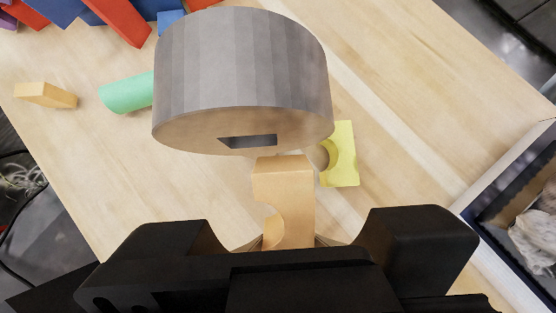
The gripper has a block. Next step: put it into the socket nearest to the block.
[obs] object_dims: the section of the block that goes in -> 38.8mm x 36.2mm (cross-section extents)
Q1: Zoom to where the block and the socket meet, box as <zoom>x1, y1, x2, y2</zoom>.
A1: <zoom>170, 53, 430, 313</zoom>
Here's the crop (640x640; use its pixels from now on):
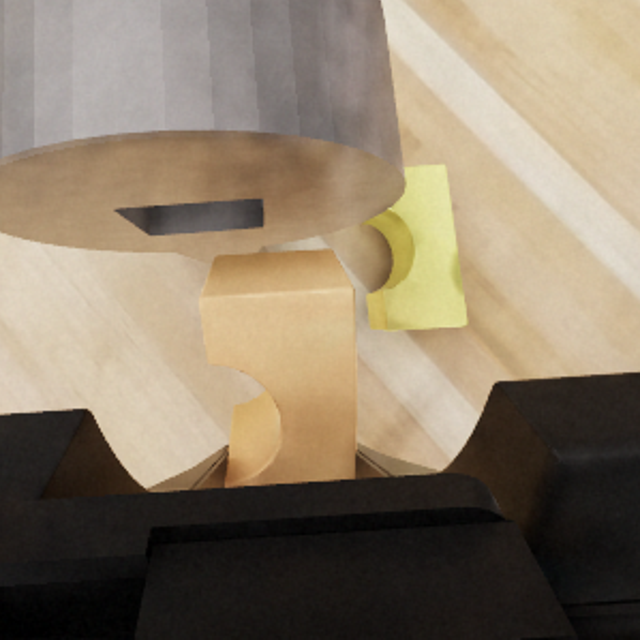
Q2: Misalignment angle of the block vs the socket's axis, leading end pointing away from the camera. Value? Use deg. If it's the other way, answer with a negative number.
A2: -27
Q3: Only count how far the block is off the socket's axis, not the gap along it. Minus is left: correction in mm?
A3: -21.0 mm
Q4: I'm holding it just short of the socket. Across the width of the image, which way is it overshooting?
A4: To the right.
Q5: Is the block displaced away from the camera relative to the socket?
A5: No
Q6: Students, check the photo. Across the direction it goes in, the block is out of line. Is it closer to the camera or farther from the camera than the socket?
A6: Closer
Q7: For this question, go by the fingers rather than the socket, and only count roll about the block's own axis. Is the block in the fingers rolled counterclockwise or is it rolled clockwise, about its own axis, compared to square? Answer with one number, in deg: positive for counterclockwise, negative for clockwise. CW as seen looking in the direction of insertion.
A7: 0
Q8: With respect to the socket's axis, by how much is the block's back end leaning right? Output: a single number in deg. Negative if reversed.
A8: +2
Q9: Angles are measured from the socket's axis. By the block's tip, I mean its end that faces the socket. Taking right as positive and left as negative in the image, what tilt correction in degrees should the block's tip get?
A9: 2°
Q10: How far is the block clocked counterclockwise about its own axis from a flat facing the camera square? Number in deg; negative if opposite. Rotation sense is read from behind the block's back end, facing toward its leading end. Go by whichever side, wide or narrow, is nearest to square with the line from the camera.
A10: 0
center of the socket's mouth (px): (198, 219)
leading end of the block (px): (274, 267)
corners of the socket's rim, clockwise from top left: (111, 208), (263, 197), (264, 227), (150, 236)
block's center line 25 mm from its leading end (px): (280, 346)
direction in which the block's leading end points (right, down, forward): [-0.07, -0.94, -0.32]
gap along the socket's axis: 17.1 mm
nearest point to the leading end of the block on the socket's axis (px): (201, 276)
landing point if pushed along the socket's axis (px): (270, 208)
